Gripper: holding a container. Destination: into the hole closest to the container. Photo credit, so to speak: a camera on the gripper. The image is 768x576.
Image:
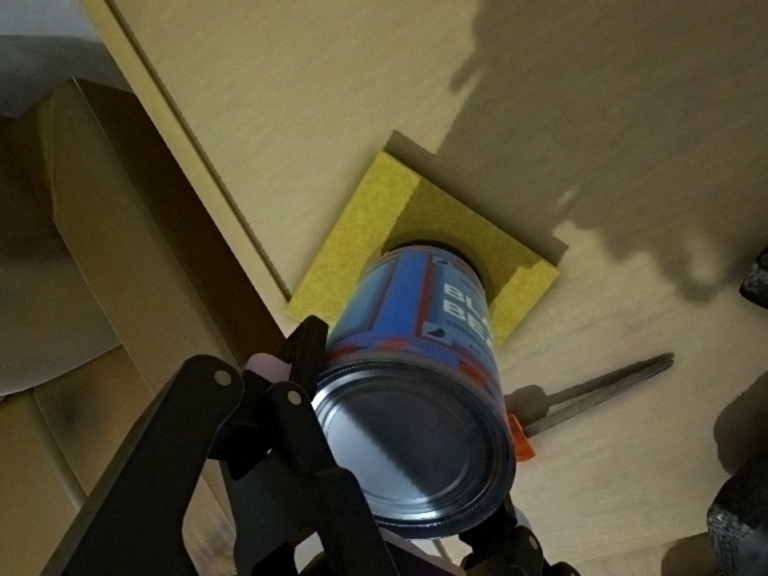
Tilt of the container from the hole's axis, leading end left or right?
Left
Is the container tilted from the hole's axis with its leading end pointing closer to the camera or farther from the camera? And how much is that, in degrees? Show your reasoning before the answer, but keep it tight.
Leading end at (420, 306)
50 mm back along its center line: (411, 352)
If it were straight, that would be at (408, 335)
The difference has a component of 15.3 px farther from the camera
At about 2.03 px/mm, that's 15.3 / 2.03 = 7.5 mm
Its rear end leans asin(7.5 / 50) = 9° that way, so its leading end points closer to the camera
Answer: Closer, 9 deg
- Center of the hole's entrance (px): (423, 298)
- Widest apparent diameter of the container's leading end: 128 px
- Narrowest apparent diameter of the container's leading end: 115 px
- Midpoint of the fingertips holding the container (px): (392, 377)
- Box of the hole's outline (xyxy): [365, 239, 484, 354]
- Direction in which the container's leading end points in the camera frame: [0.16, -0.38, 0.91]
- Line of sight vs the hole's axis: 15 deg
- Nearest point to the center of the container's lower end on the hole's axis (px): (420, 307)
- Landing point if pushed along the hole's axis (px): (423, 298)
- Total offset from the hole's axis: 0.4 mm
